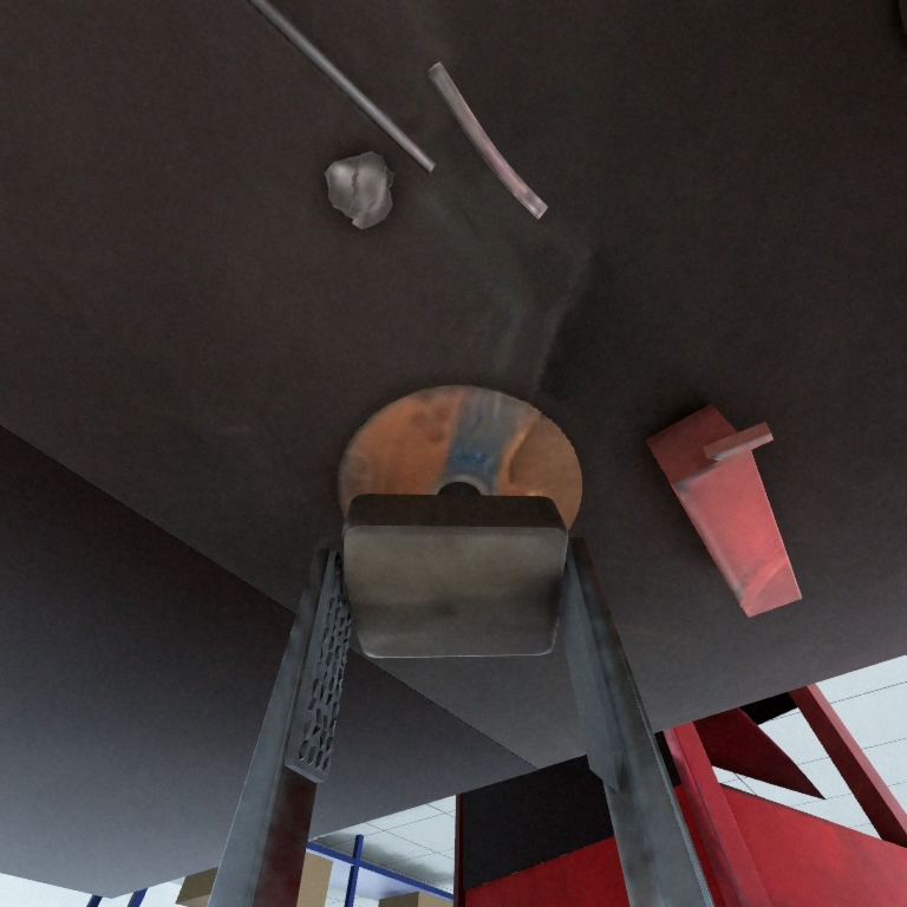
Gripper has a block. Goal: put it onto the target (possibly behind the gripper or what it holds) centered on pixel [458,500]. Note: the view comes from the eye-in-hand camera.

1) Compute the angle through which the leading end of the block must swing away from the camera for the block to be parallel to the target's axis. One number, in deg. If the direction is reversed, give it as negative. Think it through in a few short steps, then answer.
If it were straight, the block would be seen about 48° from end-on
It's seen about 49° from end-on
Its rear end leans 49 - 48 = 1° away from the camera, so its leading end points towards the camera
So: +1
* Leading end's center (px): [452, 565]
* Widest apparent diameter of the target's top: 245 px
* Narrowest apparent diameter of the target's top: 194 px
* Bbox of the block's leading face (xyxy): [334, 490, 566, 624]
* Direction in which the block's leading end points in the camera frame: [-0.01, -0.55, 0.83]
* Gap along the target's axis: 32.0 mm
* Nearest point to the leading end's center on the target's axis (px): [457, 565]
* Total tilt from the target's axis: 2°
